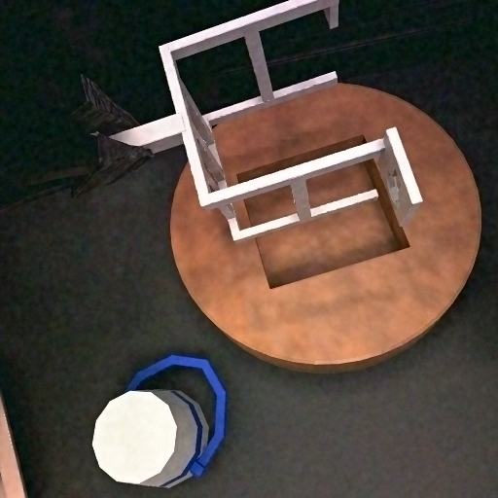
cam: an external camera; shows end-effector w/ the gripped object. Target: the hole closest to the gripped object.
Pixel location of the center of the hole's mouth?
(318, 208)
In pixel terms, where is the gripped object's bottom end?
(286, 159)
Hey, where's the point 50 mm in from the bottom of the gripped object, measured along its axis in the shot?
(275, 117)
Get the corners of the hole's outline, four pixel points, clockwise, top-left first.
(236, 174), (363, 134), (410, 247), (269, 289)
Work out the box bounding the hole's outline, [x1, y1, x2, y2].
[236, 134, 410, 289]
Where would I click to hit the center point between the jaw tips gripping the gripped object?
(144, 143)
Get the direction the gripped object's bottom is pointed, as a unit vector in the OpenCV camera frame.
[0.16, 0.18, 0.97]
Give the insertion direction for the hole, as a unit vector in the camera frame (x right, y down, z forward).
[0.15, 0.35, 0.92]
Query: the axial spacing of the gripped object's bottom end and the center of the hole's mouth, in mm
34.1 mm
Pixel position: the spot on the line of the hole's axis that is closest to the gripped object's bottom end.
(316, 179)
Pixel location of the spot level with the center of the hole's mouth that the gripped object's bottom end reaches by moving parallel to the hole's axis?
(291, 190)
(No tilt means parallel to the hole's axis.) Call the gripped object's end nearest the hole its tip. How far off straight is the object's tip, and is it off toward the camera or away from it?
10°, away from the camera
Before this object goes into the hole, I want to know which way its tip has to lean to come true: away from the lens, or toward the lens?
Toward the lens
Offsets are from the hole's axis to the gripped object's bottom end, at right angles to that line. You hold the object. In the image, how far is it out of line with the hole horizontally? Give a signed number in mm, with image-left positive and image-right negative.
+13.7 mm
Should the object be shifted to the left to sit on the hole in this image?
No
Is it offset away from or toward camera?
Away
